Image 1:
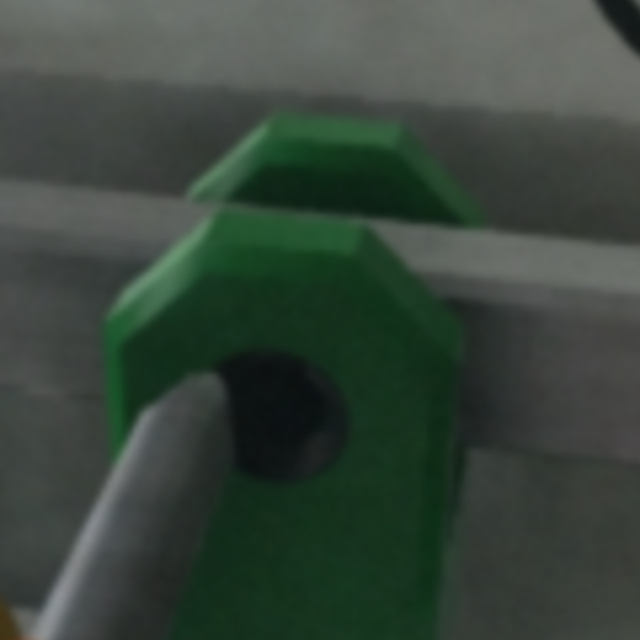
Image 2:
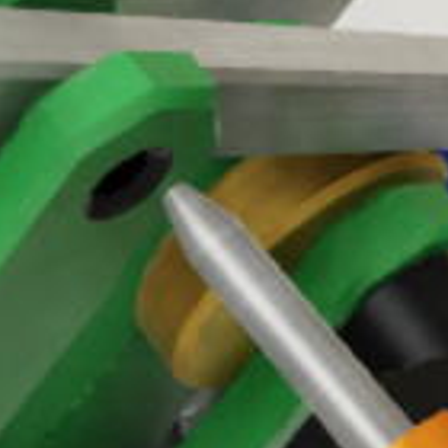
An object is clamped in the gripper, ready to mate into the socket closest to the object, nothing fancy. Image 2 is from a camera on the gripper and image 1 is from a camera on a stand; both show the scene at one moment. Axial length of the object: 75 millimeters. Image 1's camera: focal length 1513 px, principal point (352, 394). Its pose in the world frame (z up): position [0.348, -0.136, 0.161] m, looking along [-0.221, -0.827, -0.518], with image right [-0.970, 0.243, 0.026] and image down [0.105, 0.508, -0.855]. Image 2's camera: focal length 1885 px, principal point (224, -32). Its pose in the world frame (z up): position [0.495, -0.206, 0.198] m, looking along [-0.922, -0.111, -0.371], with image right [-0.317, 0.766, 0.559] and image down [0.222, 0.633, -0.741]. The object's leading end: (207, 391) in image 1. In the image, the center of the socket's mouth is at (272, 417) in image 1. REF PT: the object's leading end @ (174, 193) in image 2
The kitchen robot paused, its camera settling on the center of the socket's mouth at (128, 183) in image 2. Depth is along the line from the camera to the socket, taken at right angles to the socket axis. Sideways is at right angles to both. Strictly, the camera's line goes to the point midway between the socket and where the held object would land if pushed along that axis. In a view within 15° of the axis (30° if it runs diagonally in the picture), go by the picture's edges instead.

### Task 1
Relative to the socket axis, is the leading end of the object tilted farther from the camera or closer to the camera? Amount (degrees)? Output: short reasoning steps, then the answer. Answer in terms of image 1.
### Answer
Leading end at (207, 391)
20 mm back along its center line: (123, 584)
If it were straight, that would be at (109, 588)
The difference has a component of 9.3 px closer to the camera
At about 14.64 px/mm, that's 9.3 / 14.64 = 0.6 mm
Its tail end leans asin(0.6 / 20) = 2° that way, so its leading end points farther from the camera
Final answer: farther, 2°
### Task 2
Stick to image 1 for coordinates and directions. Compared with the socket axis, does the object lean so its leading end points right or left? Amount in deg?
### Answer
left, 2°
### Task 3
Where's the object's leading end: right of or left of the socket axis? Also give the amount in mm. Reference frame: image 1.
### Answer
left, 4.6 mm
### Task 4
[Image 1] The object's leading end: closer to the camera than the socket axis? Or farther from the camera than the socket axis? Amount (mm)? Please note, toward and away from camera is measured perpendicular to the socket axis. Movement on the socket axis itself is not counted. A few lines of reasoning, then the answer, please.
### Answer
Image 1: leading end at (207, 391), socket at (272, 417)
Image 2: leading end at (174, 193), socket at (128, 183)
Let g be the gap along the axis, d the offset away from image 1's camera, and s the offset to the right in image 1
s ≈ -4.6 mm
In image 1 it looks 0.1 mm out along the axis: 0.56 g + 0.83 d + 0.03 s = 0.1
In image 2 it looks 3.3 mm out along the axis: 0.91 g + 0.08 d + 0.42 s = 3.3
Solving: g = 6.1 mm, d = -3.8 mm
Final answer: closer, 3.8 mm
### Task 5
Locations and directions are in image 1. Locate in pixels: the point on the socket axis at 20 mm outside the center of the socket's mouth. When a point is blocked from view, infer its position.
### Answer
(196, 601)
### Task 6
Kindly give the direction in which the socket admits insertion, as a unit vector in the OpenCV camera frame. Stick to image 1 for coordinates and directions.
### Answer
[0.17, -0.51, 0.84]
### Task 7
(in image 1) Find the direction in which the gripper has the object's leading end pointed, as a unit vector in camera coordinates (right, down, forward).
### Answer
[0.13, -0.49, 0.86]
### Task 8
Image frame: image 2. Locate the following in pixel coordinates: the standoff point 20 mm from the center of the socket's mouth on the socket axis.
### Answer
(245, 337)
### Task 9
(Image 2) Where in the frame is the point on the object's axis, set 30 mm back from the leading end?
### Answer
(376, 434)
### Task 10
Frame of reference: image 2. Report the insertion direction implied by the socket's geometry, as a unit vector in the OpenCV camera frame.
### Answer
[-0.57, -0.67, 0.47]
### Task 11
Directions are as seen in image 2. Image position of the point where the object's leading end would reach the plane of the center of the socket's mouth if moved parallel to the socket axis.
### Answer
(139, 147)
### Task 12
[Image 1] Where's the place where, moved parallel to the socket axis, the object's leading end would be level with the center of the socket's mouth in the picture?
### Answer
(230, 345)
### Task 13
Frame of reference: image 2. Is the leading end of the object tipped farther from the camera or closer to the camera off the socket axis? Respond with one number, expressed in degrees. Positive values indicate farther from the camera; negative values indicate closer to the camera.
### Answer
-1
